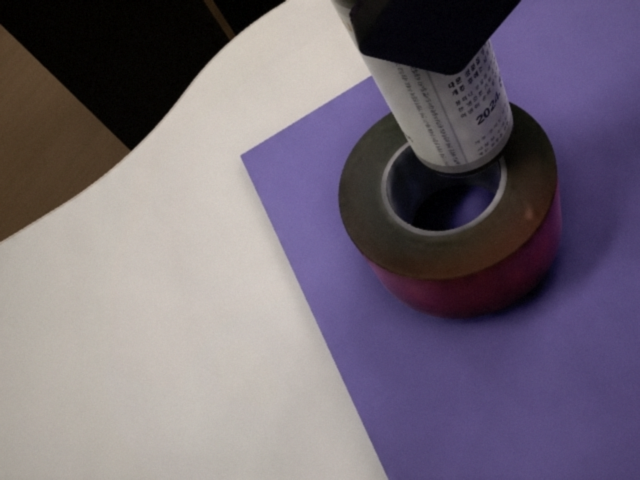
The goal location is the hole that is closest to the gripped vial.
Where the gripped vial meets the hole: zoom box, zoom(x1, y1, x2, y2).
zoom(330, 0, 590, 260)
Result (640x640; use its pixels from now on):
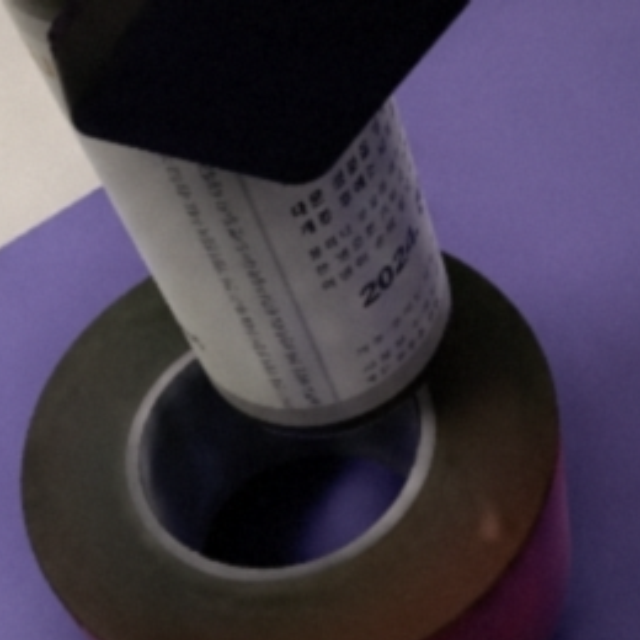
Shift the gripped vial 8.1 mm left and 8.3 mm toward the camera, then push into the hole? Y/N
No. Tilt the gripped vial's tail end 3° right, pivoting on its lower end. Then make that move, and push it straight in.
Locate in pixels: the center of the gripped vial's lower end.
(329, 335)
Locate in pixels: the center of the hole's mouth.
(275, 442)
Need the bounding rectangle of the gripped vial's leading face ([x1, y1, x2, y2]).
[211, 232, 453, 443]
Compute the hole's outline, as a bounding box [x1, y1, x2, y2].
[141, 325, 417, 567]
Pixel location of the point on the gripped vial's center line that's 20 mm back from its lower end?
(278, 215)
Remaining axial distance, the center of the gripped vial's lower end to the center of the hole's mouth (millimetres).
1.8 mm
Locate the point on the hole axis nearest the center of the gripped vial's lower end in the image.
(271, 432)
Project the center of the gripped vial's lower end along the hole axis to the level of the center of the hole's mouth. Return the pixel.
(332, 346)
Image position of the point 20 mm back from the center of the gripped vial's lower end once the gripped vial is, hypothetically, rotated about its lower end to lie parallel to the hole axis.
(288, 205)
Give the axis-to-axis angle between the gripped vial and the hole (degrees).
4°
